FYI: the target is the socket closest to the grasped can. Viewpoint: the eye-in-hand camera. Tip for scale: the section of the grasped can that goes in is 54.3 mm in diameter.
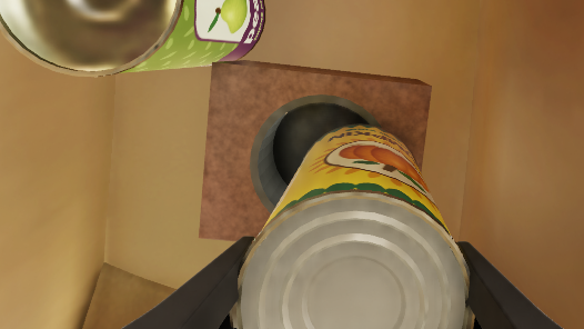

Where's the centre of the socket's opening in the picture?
(321, 165)
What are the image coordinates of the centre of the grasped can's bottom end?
(359, 184)
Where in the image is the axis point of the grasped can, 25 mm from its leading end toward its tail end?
(358, 205)
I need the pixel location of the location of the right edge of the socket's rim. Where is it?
(383, 176)
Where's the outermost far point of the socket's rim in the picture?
(310, 225)
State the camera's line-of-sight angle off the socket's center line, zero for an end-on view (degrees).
17
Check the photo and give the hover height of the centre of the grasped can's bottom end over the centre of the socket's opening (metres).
0.0009
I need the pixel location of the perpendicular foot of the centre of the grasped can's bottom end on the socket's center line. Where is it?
(321, 166)
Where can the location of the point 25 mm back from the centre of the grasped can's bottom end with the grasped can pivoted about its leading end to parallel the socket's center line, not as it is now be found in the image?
(358, 205)
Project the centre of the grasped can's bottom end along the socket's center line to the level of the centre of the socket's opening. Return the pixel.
(359, 183)
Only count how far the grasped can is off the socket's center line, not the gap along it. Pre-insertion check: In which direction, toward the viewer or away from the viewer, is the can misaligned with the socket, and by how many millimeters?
Away from the viewer, 5.0 mm
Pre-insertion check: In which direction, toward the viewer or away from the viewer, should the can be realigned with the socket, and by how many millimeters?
Toward the viewer, 5.0 mm
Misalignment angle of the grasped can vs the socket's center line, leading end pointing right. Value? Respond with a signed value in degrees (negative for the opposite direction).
0
